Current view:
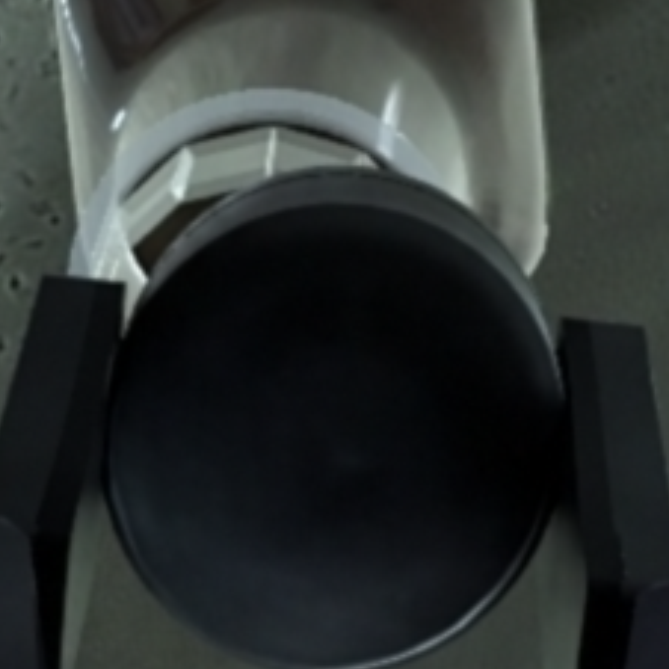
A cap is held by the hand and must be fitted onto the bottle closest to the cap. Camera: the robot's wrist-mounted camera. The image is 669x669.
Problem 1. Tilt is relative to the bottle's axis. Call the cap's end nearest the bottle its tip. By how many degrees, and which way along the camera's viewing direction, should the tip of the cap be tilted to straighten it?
5.4° toward the camera

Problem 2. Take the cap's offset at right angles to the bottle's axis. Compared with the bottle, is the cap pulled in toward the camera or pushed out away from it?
Pushed out

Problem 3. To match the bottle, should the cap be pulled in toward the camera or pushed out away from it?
Pulled in

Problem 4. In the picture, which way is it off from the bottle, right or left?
right
